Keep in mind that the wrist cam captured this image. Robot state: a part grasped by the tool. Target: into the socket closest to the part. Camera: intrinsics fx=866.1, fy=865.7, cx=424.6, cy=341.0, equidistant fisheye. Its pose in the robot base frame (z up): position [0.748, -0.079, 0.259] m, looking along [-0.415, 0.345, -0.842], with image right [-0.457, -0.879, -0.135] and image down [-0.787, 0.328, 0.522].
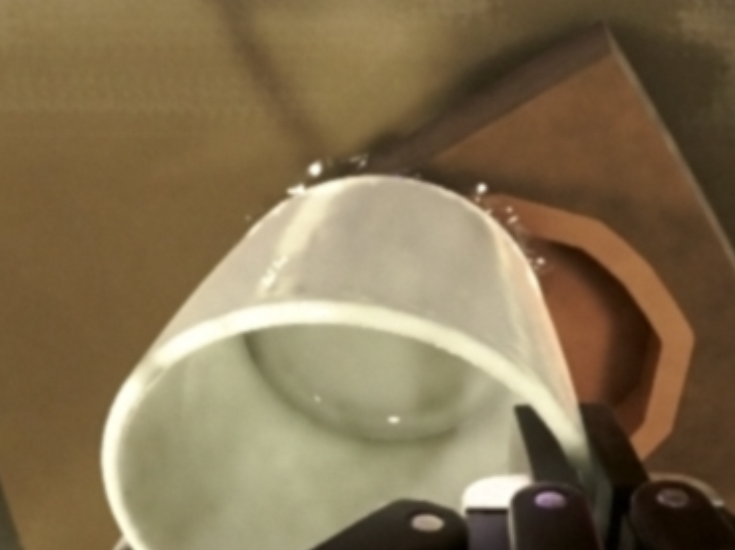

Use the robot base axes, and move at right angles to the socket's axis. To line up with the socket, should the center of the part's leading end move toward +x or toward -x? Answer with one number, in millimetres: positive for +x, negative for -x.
-31
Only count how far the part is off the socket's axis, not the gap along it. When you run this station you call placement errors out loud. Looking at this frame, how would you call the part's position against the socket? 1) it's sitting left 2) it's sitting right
1
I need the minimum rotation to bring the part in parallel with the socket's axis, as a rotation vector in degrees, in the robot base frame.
[-2, 4, 0]
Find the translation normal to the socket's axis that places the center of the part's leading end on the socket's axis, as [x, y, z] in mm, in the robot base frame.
[-30.6, -15.3, 0.0]
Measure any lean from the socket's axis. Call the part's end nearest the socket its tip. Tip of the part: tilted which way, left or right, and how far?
4° to the left
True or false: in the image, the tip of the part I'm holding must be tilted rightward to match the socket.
True
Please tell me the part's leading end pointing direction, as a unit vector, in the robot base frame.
[0.07, 0.04, -1.00]
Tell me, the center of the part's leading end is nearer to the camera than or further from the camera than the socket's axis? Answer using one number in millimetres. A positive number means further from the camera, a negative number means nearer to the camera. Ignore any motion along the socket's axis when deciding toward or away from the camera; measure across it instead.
-15
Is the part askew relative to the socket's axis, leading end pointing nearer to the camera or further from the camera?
Nearer
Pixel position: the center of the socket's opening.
x=500, y=375
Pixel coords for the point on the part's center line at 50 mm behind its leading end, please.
x=360, y=448
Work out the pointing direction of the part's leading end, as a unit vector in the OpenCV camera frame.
[0.07, -0.56, 0.83]
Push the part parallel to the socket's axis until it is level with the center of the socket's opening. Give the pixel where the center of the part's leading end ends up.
x=391, y=298
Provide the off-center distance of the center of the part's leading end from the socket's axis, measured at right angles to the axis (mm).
34 mm
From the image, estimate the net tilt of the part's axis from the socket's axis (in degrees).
5°
